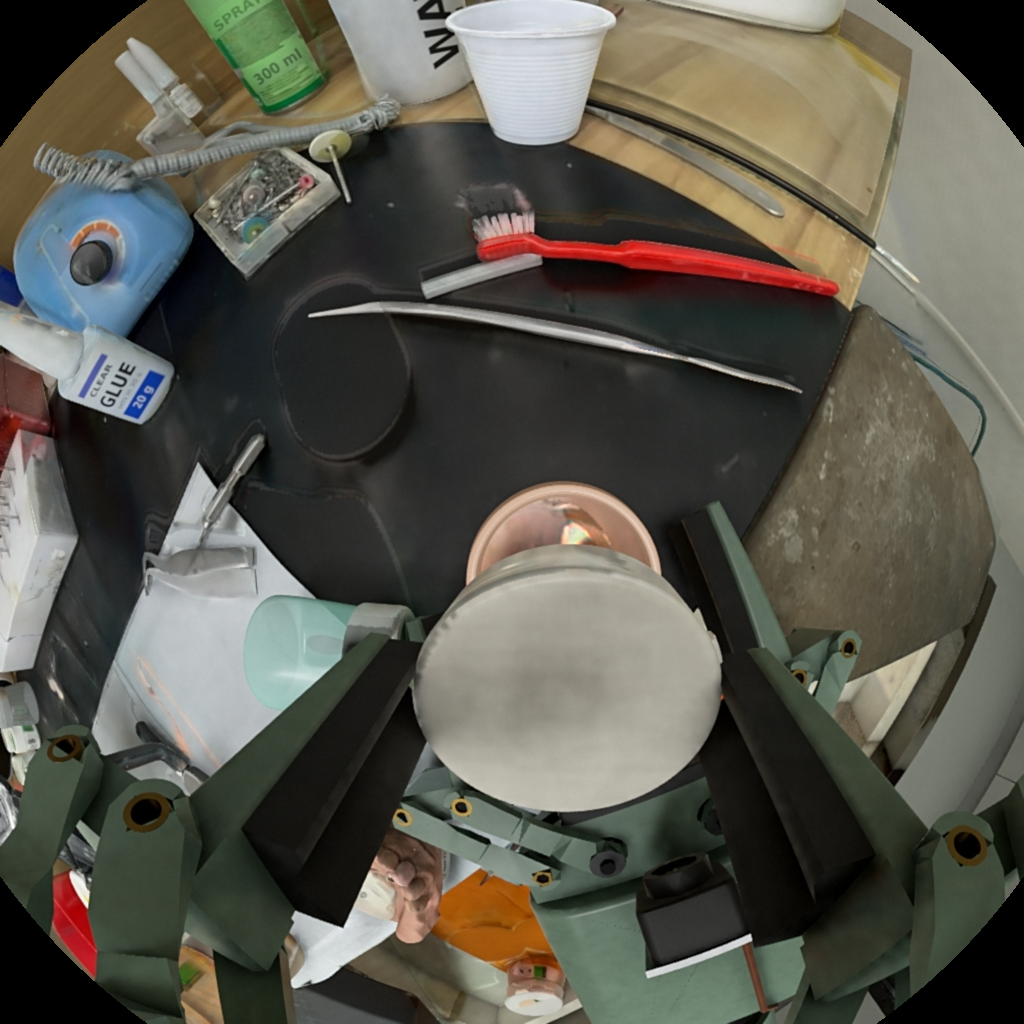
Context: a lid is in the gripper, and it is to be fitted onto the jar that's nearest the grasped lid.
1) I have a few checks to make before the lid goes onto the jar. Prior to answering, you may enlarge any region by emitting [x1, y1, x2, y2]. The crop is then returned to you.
[350, 350, 890, 890]
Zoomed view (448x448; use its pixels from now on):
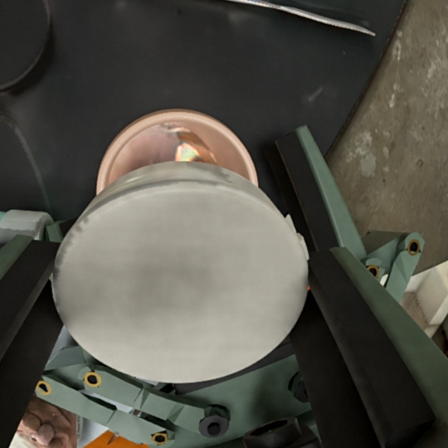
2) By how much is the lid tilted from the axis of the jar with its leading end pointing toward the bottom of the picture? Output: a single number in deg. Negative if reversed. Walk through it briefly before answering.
Leading end at (180, 263)
10 mm back along its center line: (180, 285)
If it were straight, that would be at (181, 273)
The difference has a component of 12.8 px toward the bottom of the picture
At about 3.98 px/mm, that's 12.8 / 3.98 = 3.2 mm
Its back end leans asin(3.2 / 10) = 19° that way, so its leading end points toward the top of the picture
=> -19
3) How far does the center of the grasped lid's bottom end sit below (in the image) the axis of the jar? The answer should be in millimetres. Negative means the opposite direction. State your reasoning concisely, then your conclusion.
Leading end at (180, 263), jar at (177, 193)
Gap along the axis ≈ 15.6 mm
Pushed straight on, it lands at (179, 250)
Its miss has a component of 57.0 px toward the bottom of the picture
Scale that way ≈ 3.27 px/mm
Offset = 57.0 / 3.27 = 17.4 mm
=> 17.4
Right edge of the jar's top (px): (259, 191)
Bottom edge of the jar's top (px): (176, 274)
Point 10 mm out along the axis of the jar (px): (178, 195)
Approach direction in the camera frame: [0.10, 0.10, 0.99]
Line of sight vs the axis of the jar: 4°
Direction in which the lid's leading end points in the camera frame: [0.11, -0.22, 0.97]
